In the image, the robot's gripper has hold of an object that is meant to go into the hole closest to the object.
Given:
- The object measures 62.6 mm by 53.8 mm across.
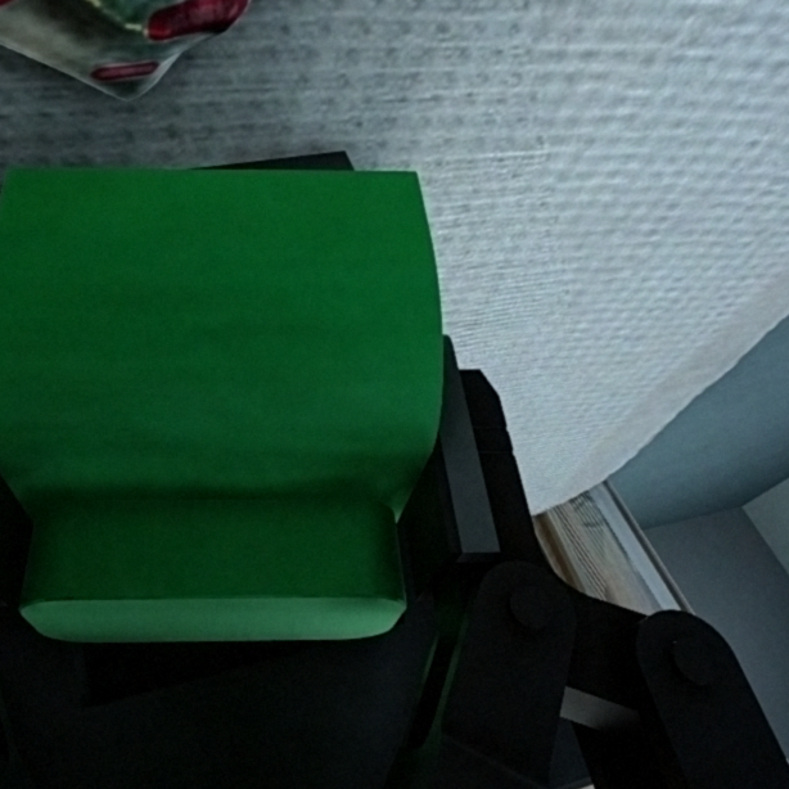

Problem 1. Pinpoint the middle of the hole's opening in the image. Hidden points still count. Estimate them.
x=220, y=523
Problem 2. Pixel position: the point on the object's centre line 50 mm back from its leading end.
x=212, y=364
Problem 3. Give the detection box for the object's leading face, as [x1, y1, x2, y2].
[57, 384, 377, 643]
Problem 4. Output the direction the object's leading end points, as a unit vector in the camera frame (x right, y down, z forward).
[-0.03, 0.59, 0.81]
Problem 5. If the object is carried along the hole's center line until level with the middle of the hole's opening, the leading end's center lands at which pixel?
x=220, y=508
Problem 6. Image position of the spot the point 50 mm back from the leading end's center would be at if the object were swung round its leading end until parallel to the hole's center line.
x=226, y=359
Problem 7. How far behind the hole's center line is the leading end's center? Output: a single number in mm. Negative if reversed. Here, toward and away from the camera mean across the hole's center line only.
3.2
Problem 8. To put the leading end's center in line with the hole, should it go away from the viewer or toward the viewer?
toward
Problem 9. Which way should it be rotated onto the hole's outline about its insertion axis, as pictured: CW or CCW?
CCW
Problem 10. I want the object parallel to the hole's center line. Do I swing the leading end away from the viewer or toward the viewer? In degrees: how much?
toward, 1°
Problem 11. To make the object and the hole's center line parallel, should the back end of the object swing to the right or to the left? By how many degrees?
right, 2°
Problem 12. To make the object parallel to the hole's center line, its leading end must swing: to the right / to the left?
left
